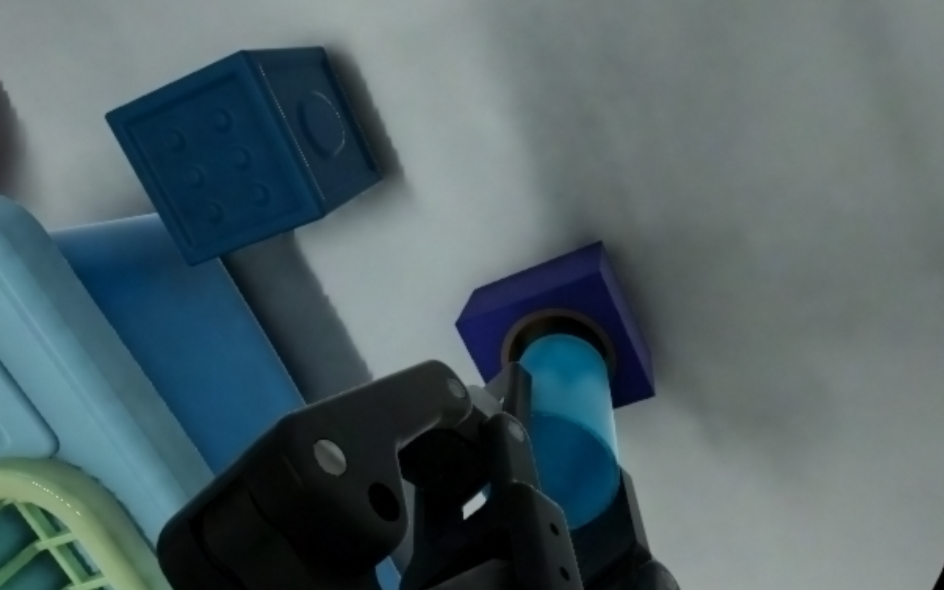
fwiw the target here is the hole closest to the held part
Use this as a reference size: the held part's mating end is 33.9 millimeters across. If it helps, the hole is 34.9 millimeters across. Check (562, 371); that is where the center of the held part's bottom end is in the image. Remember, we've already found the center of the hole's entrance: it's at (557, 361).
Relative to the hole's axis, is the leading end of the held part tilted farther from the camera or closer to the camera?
Closer
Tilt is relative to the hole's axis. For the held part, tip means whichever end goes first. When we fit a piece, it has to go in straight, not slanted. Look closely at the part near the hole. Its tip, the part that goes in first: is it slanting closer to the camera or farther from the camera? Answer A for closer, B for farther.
A
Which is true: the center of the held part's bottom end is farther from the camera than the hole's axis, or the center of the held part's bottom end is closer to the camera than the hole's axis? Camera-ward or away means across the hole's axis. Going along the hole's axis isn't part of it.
Farther
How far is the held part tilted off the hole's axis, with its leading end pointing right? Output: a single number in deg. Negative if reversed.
0
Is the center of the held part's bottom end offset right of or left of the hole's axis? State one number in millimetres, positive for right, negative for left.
2.3
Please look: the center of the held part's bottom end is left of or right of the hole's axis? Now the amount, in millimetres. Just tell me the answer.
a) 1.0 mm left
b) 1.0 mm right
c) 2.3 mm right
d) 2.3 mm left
c
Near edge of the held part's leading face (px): (569, 333)
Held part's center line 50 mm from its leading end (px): (546, 466)
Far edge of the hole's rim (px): (550, 403)
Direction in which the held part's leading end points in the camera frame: [0.15, -0.33, 0.93]
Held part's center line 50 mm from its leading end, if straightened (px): (548, 461)
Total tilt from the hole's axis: 2°
